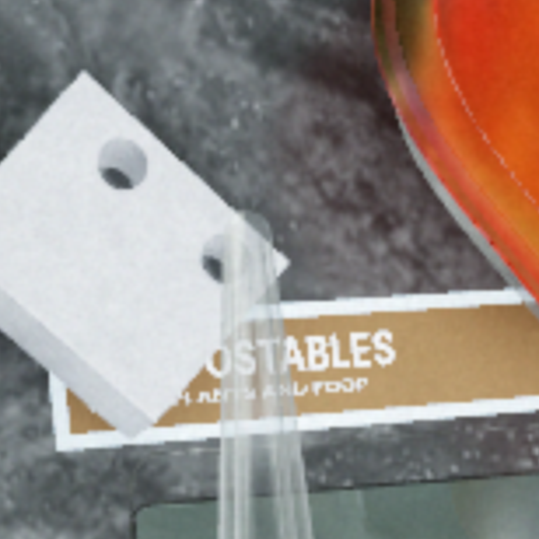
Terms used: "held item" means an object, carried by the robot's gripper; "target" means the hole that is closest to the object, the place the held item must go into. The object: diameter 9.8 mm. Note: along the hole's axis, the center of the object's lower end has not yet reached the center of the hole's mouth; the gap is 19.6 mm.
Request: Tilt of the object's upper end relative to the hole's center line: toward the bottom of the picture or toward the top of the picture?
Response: Down
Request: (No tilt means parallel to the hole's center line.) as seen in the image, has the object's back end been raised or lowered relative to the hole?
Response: it's been lowered.
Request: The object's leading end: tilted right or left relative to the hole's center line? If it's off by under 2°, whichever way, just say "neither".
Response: Right
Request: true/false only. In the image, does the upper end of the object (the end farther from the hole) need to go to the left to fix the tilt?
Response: false
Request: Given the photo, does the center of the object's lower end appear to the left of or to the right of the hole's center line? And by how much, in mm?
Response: 0 mm
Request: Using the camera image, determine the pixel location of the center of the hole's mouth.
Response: (225, 258)
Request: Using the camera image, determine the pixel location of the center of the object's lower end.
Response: (246, 235)
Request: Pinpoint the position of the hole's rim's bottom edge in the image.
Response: (225, 284)
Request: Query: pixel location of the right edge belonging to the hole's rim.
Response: (250, 259)
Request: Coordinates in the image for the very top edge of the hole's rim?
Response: (225, 232)
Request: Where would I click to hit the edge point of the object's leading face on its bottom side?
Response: (246, 259)
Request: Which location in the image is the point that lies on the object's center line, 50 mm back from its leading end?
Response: (251, 301)
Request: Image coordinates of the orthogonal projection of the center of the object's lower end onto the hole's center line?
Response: (247, 234)
